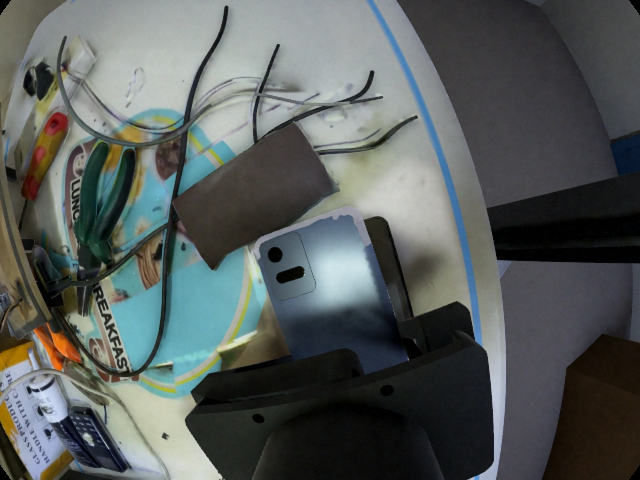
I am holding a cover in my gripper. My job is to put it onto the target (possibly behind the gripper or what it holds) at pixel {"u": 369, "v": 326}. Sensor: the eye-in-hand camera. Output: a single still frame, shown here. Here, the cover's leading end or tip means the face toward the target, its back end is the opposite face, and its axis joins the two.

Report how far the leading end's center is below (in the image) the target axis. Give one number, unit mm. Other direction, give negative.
-1.8
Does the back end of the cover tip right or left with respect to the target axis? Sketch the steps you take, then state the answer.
Leading end at [344, 343]
10 mm back along its center line: [343, 348]
If it were straight, that would be at [346, 348]
The difference has a component of 3.2 px left
At about 1.64 px/mm, that's 3.2 / 1.64 = 2.0 mm
Its back end leans asin(2.0 / 10) = 12° that way, so its leading end points right
Answer: Left
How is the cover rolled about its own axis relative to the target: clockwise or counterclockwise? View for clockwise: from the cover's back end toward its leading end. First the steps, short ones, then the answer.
Across its leading end, its midline runs from [292, 357] to [398, 325]
Matched to the target, that would run from [291, 355] to [398, 327]
So it's rolled about 2° counterclockwise
Answer: Counterclockwise
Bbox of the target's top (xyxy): [289, 212, 430, 422]
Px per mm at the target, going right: 1.2
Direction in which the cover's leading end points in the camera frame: [0.12, 0.04, 0.99]
